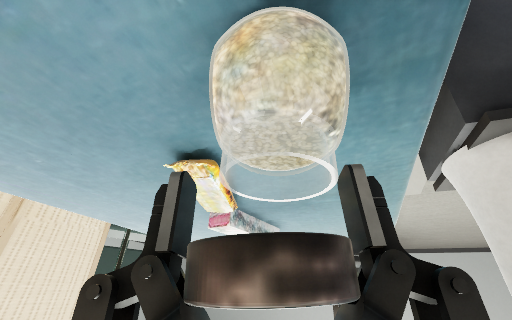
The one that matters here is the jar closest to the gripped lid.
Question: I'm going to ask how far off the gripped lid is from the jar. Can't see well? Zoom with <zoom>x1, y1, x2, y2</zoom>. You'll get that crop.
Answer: <zoom>120, 50, 390, 320</zoom>
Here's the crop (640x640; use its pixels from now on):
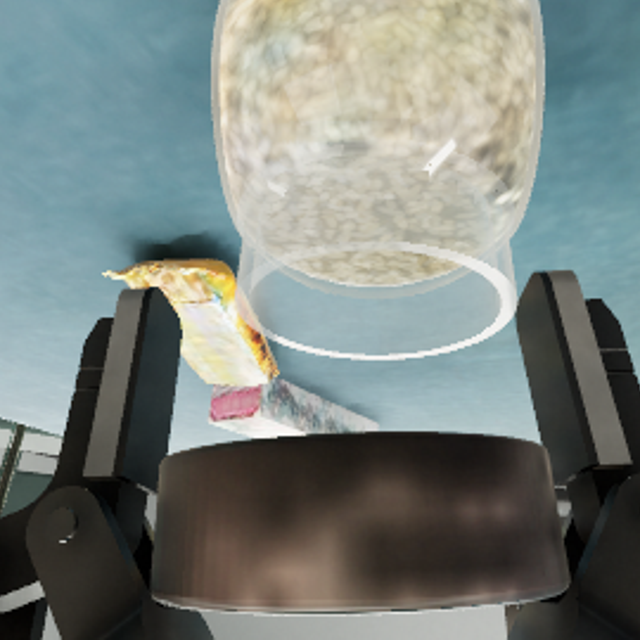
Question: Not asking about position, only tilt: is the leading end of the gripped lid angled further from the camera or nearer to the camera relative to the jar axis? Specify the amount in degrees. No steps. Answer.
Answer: Nearer, 3.9°
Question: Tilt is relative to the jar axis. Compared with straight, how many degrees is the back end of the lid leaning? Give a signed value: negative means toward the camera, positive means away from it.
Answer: +3.9°
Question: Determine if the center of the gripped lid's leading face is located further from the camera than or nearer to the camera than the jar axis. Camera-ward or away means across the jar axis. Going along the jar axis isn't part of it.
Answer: Nearer
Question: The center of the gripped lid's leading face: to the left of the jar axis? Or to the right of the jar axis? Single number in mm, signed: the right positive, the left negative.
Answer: -3.9
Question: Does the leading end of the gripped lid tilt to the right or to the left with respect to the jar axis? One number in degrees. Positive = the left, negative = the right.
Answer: 3.7
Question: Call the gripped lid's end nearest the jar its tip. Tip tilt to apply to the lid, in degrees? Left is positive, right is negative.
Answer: -3.7°
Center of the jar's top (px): (372,312)
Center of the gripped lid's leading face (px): (351,460)
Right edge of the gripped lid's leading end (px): (539,453)
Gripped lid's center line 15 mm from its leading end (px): (356,555)
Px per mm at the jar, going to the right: 4.6
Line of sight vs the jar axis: 65.8°
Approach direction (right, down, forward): [0.04, -0.87, 0.49]
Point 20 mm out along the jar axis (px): (372,403)
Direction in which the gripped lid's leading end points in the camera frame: [-0.03, -0.90, 0.43]
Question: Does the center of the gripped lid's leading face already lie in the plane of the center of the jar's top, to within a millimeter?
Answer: No
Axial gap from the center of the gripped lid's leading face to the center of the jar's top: 32.8 mm
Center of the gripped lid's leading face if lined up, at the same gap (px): (373,469)
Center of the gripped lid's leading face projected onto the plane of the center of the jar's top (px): (354,293)
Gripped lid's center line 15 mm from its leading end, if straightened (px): (350,555)
